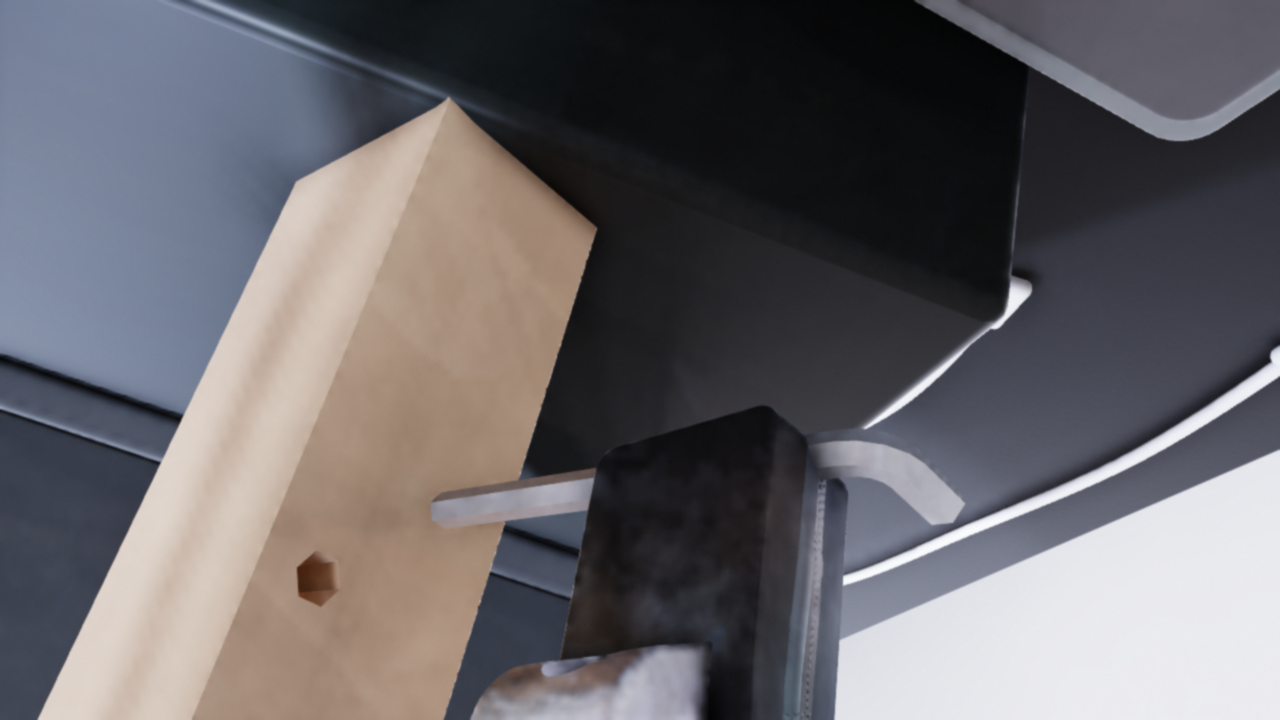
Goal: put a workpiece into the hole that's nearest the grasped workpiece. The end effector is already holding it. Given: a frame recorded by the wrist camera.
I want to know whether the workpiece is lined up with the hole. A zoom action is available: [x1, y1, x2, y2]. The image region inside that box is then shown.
[140, 230, 630, 720]
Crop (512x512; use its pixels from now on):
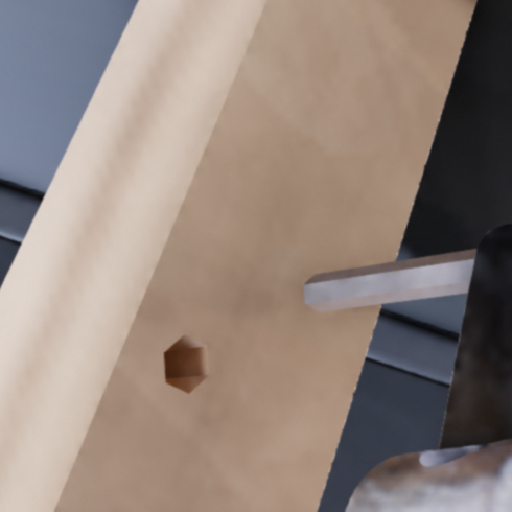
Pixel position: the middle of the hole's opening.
(186, 364)
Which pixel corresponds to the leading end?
(316, 293)
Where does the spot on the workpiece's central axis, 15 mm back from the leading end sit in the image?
(407, 280)
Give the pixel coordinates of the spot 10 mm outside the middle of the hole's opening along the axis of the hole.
(229, 359)
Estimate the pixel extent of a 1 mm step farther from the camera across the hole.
6.6
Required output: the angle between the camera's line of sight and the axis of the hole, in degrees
32
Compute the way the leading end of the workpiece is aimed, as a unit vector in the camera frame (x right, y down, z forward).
[-0.76, 0.17, 0.62]
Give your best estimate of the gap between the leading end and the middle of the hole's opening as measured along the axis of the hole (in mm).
32.3
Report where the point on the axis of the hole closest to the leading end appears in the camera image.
(337, 348)
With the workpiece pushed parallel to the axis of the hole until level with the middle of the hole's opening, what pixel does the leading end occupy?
(168, 315)
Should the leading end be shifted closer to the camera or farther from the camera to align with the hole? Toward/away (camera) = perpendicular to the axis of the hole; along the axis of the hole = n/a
farther
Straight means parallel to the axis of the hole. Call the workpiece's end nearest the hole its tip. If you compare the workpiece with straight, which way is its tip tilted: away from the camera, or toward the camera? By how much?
Toward the camera, 3 degrees
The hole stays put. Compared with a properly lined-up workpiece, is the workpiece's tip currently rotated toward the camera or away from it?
The tip is rotated 3° toward the camera.
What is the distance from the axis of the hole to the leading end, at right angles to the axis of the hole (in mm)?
7.0
